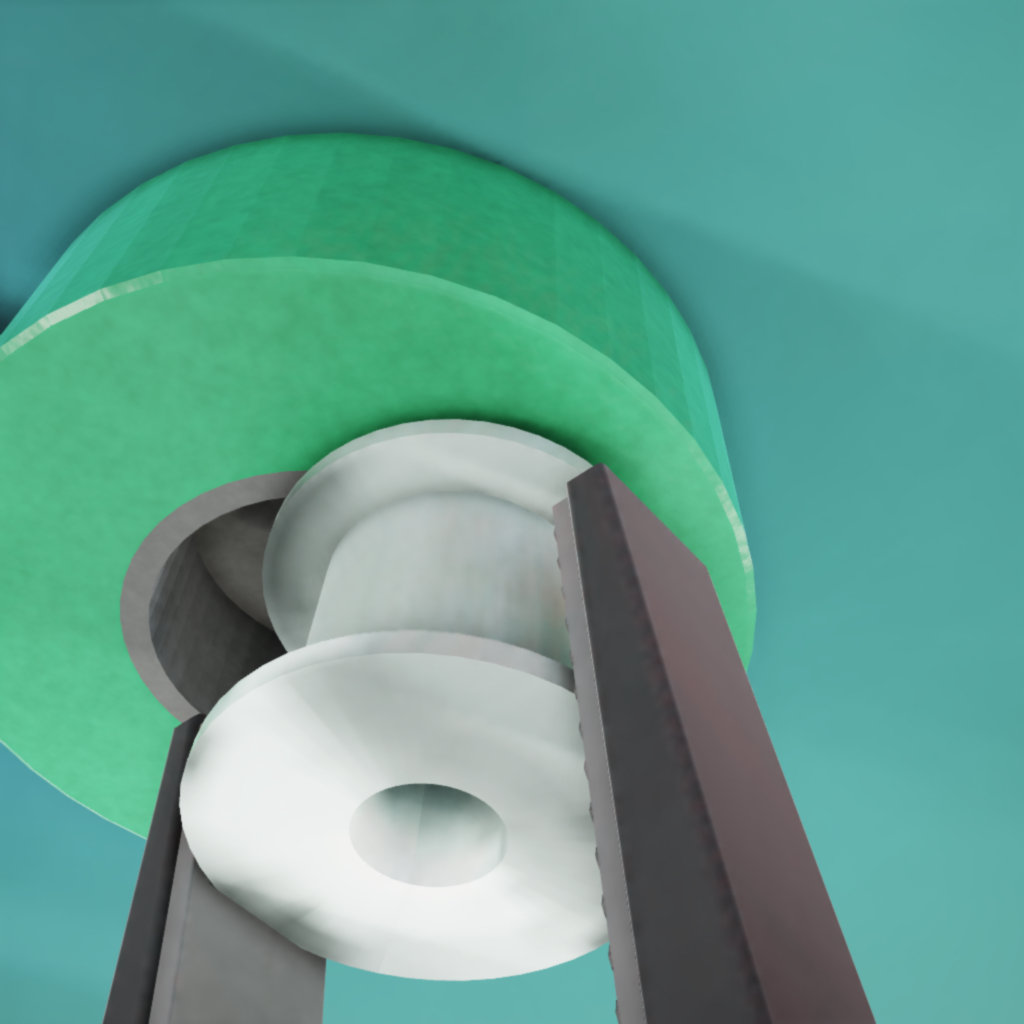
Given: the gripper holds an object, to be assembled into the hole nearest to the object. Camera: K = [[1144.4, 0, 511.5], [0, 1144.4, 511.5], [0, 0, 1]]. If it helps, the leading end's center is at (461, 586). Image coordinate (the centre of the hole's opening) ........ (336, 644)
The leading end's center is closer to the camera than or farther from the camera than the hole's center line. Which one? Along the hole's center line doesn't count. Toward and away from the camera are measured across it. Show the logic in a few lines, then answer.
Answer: Leading end at (461, 586), hole at (336, 644)
Gap along the axis ≈ 3.0 mm
Pushed straight in, it lands at (462, 570)
Its miss has a component of 90.5 px closer to the camera
Scale that way ≈ 5.5 px/mm
Offset = 90.5 / 5.5 = 16.5 mm
Answer: closer
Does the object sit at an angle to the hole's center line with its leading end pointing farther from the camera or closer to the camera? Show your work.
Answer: If it were straight, the object would be seen about 41° from end-on
It's seen about 40° from end-on
Its tail end leans 41 - 40 = 1° closer to the camera, so its leading end points farther from the camera
Answer: farther
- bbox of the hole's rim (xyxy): [149, 495, 522, 767]
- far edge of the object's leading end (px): (435, 720)
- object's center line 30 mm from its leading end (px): (438, 764)
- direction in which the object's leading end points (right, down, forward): [0.05, -0.58, 0.81]
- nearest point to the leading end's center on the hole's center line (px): (333, 660)
